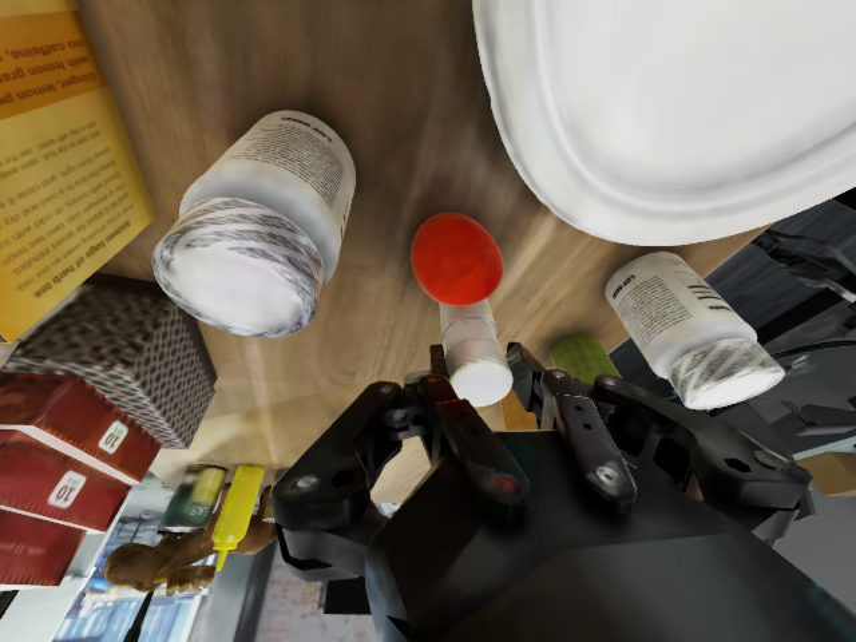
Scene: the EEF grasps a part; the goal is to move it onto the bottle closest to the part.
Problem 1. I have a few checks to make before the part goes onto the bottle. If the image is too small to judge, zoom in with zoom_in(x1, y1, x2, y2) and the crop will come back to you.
zoom_in(390, 300, 530, 440)
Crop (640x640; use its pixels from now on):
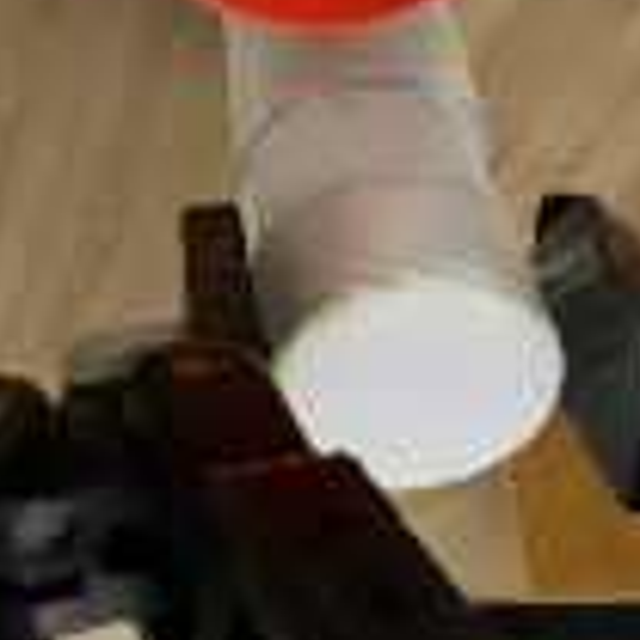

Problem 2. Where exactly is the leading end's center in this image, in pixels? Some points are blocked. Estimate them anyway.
(384, 273)

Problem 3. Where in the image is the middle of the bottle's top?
(378, 242)

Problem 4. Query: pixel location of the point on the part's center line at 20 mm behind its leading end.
(417, 396)

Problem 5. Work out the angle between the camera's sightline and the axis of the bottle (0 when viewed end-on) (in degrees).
55°

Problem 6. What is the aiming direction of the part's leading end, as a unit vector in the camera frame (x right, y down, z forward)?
[-0.05, -0.57, 0.82]

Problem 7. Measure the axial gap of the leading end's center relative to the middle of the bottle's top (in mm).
6 mm

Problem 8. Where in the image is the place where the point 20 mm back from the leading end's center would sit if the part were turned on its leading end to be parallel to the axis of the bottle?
(411, 422)

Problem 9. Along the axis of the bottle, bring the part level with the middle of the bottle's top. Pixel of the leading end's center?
(377, 234)

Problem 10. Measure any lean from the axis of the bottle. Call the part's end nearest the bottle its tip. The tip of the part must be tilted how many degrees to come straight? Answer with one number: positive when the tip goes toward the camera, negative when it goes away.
+13°

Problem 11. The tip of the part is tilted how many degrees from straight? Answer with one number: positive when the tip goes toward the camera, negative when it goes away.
-13°

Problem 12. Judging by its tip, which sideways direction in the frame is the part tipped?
Left

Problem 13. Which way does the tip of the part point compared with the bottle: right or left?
Left
